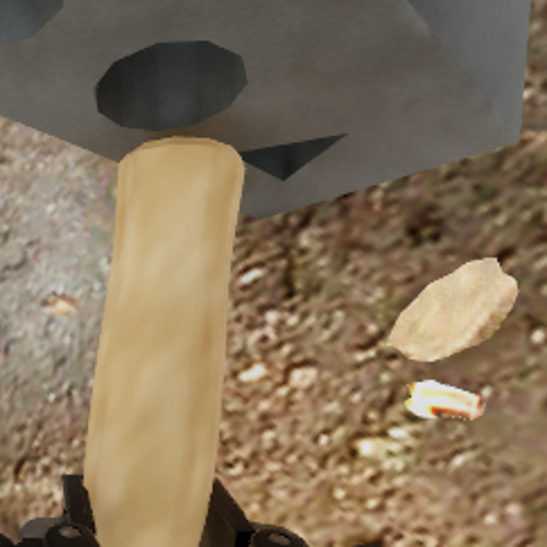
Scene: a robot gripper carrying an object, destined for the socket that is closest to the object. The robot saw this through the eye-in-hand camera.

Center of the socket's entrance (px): (168, 91)
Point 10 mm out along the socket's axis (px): (166, 136)
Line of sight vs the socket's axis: 61°
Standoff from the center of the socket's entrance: 7.6 mm
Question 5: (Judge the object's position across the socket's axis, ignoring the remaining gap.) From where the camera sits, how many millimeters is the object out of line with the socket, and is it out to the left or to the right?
3.6 mm, to the right
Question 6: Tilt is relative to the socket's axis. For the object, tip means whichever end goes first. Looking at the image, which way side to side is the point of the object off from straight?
Right
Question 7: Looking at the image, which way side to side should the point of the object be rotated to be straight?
Left
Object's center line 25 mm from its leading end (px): (170, 256)
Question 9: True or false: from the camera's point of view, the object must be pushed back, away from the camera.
False
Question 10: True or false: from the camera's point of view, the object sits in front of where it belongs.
False
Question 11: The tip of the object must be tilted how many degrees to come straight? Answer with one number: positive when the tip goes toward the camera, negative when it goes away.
-5°
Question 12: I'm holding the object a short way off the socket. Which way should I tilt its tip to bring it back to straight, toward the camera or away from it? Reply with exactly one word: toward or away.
away
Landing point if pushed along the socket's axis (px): (181, 127)
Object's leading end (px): (181, 157)
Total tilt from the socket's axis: 7°
